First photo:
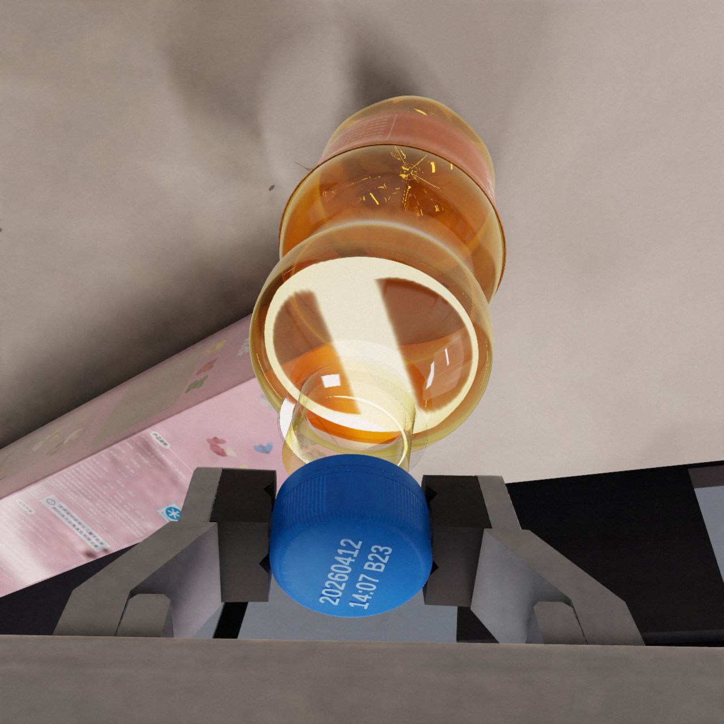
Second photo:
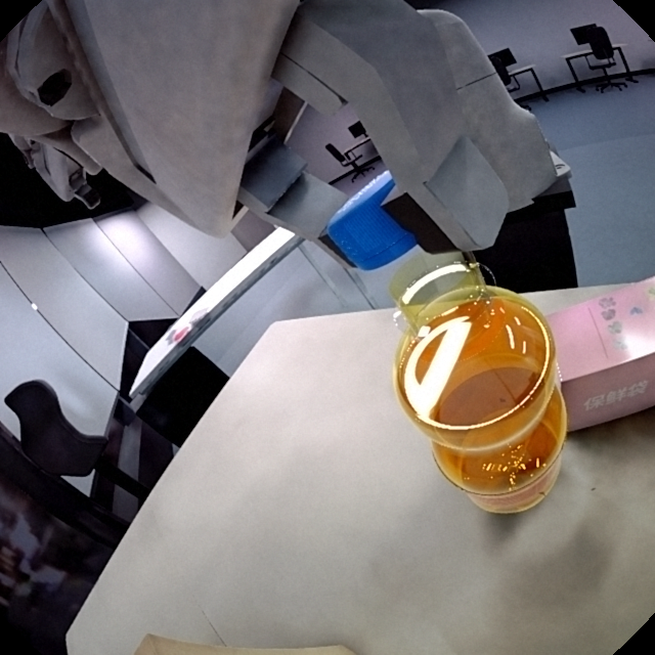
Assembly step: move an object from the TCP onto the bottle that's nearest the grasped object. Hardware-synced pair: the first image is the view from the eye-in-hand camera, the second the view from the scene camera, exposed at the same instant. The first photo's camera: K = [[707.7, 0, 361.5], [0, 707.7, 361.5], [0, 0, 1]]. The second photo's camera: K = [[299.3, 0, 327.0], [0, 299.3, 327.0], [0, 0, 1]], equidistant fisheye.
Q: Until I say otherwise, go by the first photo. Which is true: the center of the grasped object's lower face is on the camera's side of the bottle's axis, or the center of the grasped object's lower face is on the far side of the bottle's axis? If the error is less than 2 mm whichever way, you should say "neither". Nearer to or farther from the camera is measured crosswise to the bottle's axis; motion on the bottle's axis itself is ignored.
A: neither
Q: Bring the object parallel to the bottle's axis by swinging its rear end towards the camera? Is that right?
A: no
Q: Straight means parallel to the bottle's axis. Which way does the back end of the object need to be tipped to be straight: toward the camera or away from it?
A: The back end needs to be tipped away from the camera.
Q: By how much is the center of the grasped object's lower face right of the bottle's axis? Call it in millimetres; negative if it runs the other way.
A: 3.0
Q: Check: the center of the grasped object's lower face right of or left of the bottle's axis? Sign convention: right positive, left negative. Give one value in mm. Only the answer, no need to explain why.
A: 3.0
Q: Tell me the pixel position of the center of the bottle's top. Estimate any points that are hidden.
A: (349, 442)
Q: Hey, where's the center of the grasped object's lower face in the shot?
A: (351, 509)
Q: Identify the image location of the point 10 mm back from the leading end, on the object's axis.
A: (350, 551)
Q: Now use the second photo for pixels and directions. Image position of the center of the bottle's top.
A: (438, 287)
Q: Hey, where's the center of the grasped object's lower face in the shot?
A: (401, 235)
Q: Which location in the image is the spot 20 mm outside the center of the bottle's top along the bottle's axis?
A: (405, 226)
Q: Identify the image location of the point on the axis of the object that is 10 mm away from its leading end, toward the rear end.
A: (376, 206)
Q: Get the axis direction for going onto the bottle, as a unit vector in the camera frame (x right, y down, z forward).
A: [0.57, 0.68, 0.45]
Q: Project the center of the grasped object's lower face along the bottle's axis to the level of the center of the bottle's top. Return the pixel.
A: (430, 286)
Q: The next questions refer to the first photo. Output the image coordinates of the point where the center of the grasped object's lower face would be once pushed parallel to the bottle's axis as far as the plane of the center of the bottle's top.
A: (363, 443)
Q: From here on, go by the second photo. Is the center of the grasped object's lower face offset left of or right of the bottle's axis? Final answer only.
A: left
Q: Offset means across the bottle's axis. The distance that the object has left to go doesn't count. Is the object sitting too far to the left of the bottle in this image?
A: Yes
